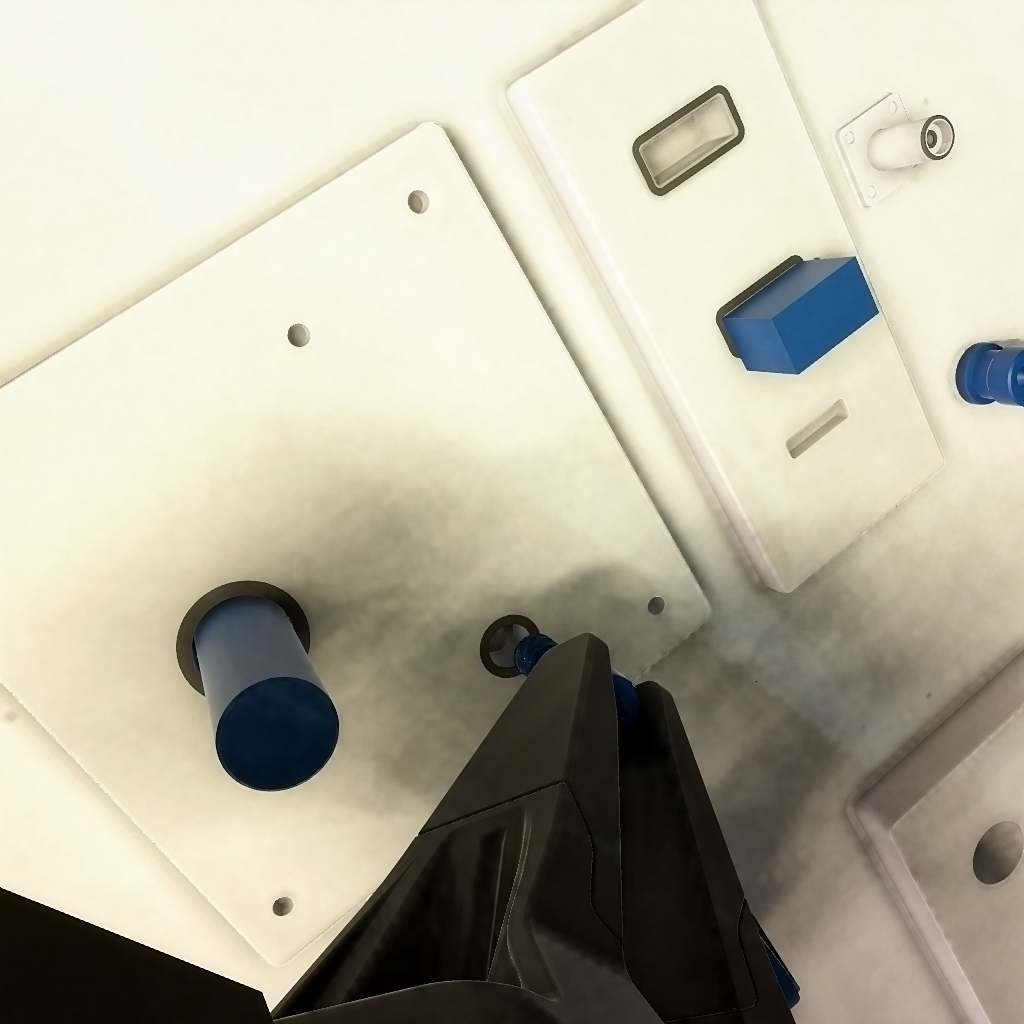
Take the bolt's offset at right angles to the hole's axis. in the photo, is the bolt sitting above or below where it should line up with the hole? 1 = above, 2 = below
1
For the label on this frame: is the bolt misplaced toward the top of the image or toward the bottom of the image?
Top
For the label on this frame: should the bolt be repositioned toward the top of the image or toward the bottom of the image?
Bottom
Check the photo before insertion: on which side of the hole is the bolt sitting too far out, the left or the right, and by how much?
The right, 1.2 mm
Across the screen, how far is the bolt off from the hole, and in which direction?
1.2 mm to the right
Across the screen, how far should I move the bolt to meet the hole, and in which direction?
1.2 mm to the left
